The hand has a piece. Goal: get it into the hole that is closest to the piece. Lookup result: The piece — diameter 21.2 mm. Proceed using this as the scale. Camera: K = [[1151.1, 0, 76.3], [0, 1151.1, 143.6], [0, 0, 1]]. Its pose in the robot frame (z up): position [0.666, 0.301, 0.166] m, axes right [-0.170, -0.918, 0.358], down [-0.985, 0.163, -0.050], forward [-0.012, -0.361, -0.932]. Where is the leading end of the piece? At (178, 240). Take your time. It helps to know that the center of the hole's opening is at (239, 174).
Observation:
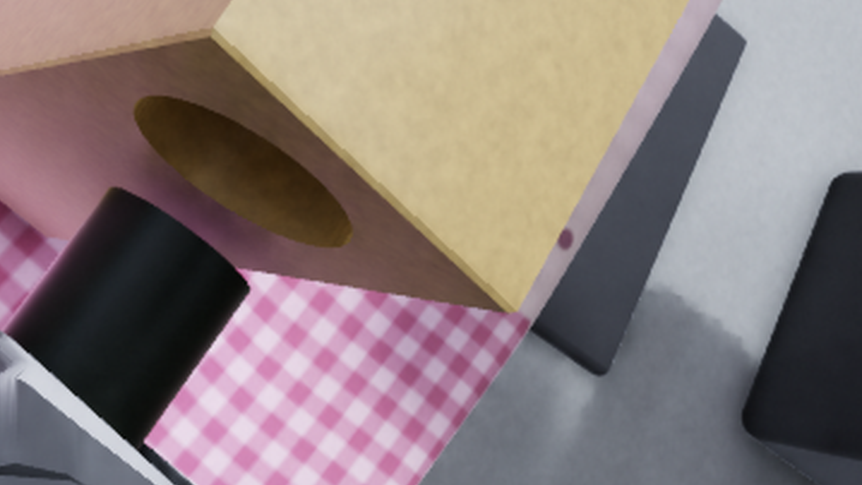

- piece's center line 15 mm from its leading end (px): (105, 339)
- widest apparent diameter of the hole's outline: 254 px
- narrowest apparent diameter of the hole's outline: 79 px
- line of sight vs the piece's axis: 81°
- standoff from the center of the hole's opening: 4.3 mm
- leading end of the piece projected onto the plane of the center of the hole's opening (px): (197, 211)

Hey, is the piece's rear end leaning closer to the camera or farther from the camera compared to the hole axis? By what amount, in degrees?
4° farther

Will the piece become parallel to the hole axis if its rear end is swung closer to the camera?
yes

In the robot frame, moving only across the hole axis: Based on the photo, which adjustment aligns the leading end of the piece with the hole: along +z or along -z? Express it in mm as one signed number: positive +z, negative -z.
+20.3

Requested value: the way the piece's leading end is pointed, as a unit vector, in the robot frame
[0.67, -0.74, 0.09]

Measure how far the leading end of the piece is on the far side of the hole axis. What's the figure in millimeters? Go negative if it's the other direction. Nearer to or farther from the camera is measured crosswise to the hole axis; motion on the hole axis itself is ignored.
+21.3

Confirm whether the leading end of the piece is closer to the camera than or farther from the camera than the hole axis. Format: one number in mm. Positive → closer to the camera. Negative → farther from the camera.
-21.3

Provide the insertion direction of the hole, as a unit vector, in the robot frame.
[0.68, -0.73, 0.00]

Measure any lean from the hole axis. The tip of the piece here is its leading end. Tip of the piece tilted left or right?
Right

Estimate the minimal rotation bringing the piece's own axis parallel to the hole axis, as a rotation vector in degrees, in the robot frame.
[4, 3, 1]
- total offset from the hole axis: 21.4 mm
